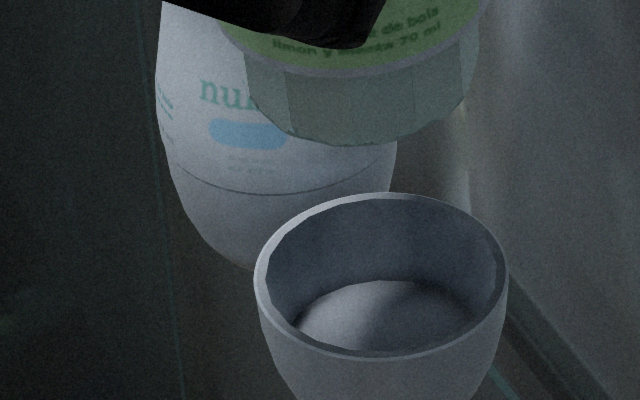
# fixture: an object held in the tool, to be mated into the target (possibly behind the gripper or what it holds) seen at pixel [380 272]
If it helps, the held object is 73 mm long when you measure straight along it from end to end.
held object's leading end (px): x=360, y=67
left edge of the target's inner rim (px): x=265, y=277
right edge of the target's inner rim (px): x=496, y=266
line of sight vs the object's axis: 49 deg
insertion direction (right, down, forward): [0.05, 0.77, 0.64]
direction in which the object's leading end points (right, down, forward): [0.09, 0.72, 0.69]
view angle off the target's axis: 49 deg

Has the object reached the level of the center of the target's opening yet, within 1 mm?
no
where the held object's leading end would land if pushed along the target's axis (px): x=370, y=268

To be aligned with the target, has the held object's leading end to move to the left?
no

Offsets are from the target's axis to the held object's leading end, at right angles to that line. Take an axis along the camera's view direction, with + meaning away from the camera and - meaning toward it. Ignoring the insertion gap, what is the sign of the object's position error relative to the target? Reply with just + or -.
+

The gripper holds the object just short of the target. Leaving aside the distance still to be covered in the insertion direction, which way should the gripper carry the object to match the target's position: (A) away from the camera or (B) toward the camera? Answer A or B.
B

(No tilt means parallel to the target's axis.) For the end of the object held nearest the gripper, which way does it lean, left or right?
left

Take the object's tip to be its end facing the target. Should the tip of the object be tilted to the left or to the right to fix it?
The tip should be tilted to the left.

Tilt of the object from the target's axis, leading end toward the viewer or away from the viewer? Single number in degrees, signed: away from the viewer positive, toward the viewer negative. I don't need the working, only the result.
4

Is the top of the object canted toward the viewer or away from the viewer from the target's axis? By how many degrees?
toward, 4 deg
